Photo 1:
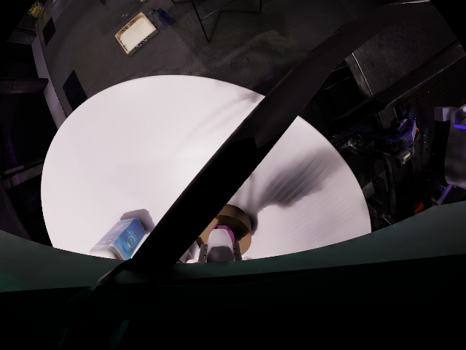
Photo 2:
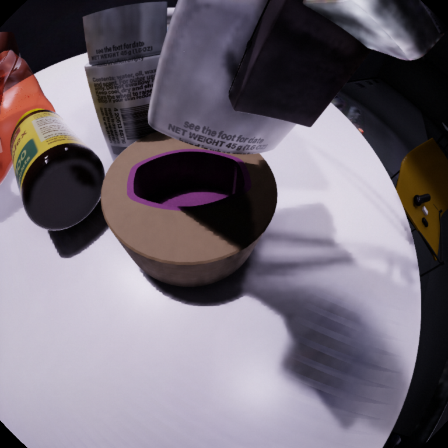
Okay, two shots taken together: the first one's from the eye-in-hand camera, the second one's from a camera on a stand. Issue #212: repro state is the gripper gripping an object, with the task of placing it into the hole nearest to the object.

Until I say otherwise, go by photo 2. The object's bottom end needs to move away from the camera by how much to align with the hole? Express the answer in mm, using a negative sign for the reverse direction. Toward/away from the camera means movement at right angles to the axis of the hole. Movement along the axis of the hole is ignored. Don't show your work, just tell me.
-2.3
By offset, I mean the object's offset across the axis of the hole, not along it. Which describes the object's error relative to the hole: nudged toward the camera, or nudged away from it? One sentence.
It's nudged away from the camera.
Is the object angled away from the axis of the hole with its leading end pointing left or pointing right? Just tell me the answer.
left
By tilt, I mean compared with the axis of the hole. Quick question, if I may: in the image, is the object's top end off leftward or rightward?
It is off 14° rightward.
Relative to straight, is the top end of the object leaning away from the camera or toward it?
It leans 7 degrees toward the camera.
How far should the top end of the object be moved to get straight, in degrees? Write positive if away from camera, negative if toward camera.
+7°
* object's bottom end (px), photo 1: (219, 246)
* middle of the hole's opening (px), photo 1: (222, 239)
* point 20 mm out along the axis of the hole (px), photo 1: (221, 249)
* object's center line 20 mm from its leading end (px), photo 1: (220, 254)
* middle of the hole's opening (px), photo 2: (188, 175)
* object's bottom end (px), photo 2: (217, 120)
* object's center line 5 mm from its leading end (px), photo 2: (222, 109)
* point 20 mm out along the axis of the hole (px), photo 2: (188, 137)
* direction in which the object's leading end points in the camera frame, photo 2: [-0.37, 0.37, 0.85]
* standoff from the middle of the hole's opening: 26.2 mm
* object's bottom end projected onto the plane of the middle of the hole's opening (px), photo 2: (211, 172)
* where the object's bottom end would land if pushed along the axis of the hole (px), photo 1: (221, 234)
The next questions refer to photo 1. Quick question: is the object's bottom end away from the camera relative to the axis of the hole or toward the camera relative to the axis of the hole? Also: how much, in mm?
9.4 mm toward
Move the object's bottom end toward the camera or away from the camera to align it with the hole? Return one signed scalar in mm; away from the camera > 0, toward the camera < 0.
9.4
